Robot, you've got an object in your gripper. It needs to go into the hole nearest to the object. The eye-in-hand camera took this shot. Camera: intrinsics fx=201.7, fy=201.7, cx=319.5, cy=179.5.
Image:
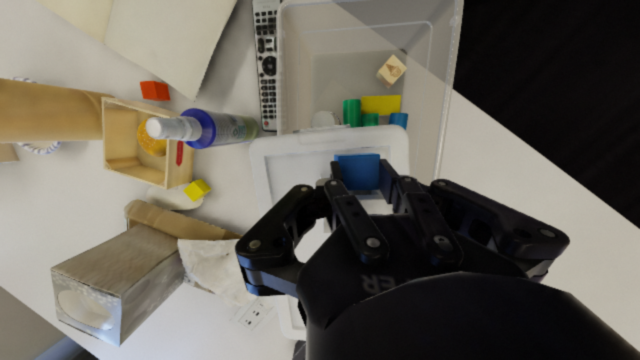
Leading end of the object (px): (355, 188)
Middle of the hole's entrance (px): (355, 191)
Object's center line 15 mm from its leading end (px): (355, 171)
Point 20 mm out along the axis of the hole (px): (355, 169)
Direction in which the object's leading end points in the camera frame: [0.03, 0.98, 0.21]
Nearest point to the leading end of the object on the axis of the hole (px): (355, 188)
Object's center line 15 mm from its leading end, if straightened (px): (356, 171)
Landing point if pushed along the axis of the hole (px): (355, 191)
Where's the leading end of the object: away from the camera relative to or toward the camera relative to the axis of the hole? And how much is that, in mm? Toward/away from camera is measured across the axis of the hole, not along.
Hard to tell from this view: probably between 2.0 mm toward and 11.0 mm away. A closer look or another angle would help.
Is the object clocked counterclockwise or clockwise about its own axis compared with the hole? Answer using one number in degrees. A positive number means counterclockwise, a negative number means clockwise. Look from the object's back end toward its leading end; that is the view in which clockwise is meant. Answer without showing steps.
0
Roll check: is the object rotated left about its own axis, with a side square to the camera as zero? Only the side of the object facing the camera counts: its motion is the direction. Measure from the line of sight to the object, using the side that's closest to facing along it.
No
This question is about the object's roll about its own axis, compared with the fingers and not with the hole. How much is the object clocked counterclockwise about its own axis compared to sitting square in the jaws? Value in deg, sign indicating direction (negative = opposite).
+1
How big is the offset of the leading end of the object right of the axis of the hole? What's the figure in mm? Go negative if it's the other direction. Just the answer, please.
+0.5
